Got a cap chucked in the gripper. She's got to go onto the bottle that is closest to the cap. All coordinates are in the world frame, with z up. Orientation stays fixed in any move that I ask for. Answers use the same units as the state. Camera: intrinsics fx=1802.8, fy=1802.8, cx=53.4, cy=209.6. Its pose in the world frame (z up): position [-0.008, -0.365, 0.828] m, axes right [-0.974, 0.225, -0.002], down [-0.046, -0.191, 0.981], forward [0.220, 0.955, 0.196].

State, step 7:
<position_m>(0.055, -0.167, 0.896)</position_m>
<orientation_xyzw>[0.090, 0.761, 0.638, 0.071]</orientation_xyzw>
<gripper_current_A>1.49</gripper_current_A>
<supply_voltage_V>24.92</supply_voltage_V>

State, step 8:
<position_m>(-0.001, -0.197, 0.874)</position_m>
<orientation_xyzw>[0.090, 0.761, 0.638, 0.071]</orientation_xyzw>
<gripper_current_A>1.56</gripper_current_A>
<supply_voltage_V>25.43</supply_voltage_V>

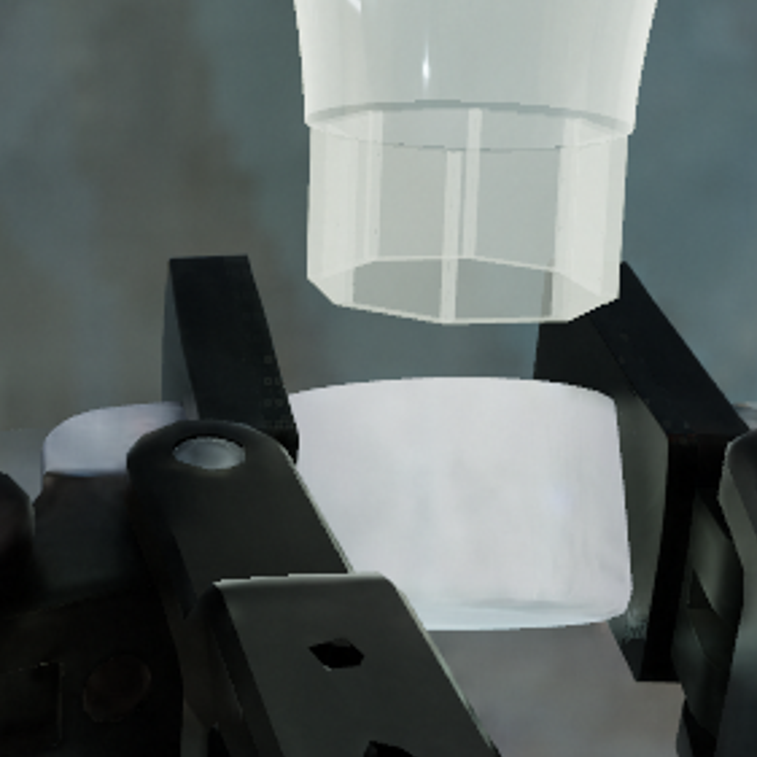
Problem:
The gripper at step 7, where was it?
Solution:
(0.055, -0.167, 0.896)
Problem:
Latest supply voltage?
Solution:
25.43 V
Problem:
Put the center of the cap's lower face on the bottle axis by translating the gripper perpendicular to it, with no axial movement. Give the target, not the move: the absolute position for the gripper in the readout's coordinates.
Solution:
(-0.003, -0.198, 0.874)
